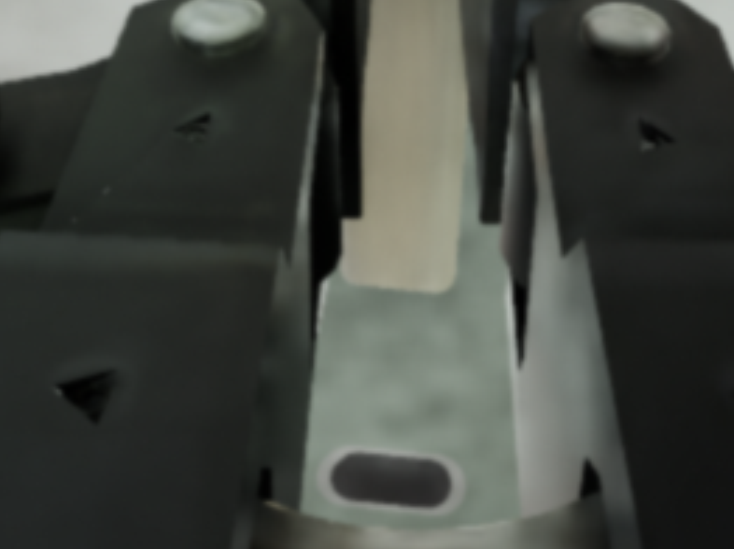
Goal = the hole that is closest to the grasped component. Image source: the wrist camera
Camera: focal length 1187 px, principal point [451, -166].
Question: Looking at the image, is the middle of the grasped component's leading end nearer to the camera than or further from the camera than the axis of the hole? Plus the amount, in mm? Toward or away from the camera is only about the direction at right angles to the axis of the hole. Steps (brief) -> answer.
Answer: Leading end at [397, 278], hole at [391, 479]
Gap along the axis ≈ 21.3 mm
Pushed straight in, it lands at [395, 375]
Its miss has a component of 103.7 px further from the camera
Scale that way ≈ 7.67 px/mm
Offset = 103.7 / 7.67 = 13.5 mm
So: further, 13.5 mm
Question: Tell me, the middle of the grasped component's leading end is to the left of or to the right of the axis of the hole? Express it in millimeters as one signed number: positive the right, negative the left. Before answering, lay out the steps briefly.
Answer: Leading end at [397, 278], hole at [391, 479]
Gap along the axis ≈ 21.3 mm
Pushed straight in, it lands at [395, 375]
Its miss has a component of 3.3 px to the right
Scale that way ≈ 7.82 px/mm
Offset = 3.3 / 7.82 = 0.4 mm
So: +0.4
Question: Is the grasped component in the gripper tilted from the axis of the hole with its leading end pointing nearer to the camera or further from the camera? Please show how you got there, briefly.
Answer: Leading end at [397, 278]
30 mm back along its center line: [405, 93]
If it were straight, that would be at [399, 110]
The difference has a component of 18.5 px further from the camera
At about 6.96 px/mm, that's 18.5 / 6.96 = 2.7 mm
Its tail end leans asin(2.7 / 30) = 5° that way, so its leading end points nearer to the camera
So: nearer
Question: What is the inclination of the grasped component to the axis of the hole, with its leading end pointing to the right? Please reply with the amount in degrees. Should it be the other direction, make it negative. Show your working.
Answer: Leading end at [397, 278]
30 mm back along its center line: [405, 93]
If it were straight, that would be at [399, 110]
The difference has a component of 5.4 px to the right
At about 9.19 px/mm, that's 5.4 / 9.19 = 0.6 mm
Its tail end leans asin(0.6 / 30) = 1° that way, so its leading end points to the left
So: -1
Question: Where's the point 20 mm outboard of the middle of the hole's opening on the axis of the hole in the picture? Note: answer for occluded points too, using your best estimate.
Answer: [392, 390]
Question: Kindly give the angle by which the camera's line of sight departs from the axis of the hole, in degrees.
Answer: 26°
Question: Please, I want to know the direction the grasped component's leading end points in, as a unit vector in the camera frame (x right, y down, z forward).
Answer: [-0.05, 0.87, 0.50]
